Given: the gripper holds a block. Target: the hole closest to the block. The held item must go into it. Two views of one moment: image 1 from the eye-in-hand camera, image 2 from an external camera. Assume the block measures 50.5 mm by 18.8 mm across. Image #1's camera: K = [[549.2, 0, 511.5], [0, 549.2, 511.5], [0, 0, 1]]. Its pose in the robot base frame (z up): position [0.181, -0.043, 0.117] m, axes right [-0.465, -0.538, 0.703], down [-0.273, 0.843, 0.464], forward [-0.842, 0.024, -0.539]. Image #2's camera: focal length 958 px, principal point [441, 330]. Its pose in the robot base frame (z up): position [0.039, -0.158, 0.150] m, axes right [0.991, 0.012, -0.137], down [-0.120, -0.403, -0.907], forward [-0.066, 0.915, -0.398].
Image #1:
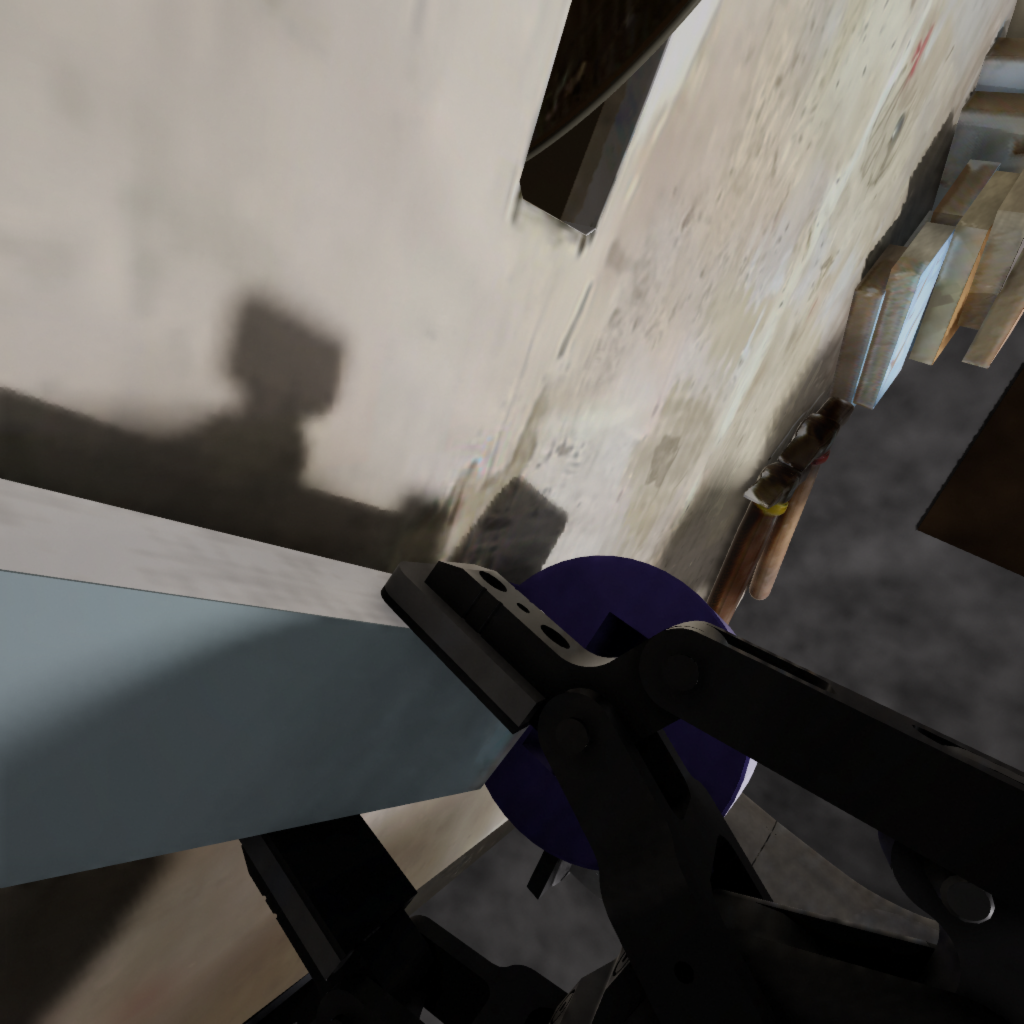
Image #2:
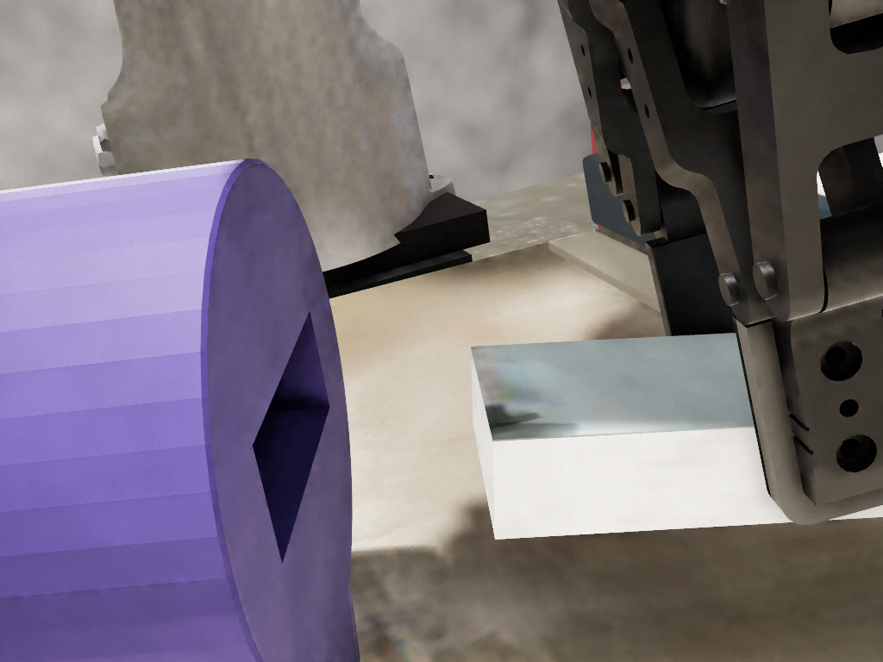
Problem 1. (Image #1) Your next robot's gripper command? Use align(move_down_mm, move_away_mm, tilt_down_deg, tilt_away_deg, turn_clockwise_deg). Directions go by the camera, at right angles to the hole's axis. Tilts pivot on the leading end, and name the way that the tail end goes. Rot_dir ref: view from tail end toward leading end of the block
align(-0.2, -13.2, 0, -8, -6)
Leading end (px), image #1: [511, 698]
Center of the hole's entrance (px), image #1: [592, 699]
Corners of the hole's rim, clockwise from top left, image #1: [609, 611], [666, 651], [573, 793], [522, 744]
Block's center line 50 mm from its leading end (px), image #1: [382, 698]
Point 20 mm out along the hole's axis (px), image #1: [570, 699]
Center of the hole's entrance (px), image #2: [297, 423]
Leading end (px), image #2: [481, 431]
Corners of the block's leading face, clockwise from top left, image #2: [470, 346], [492, 439], [495, 539], [473, 426]
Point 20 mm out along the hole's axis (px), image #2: [402, 412]
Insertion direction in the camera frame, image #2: [-0.99, 0.11, 0.09]
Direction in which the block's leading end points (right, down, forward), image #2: [-1.00, 0.05, -0.03]
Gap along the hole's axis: 33.4 mm
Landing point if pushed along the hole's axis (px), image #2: [314, 448]
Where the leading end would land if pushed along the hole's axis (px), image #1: [555, 699]
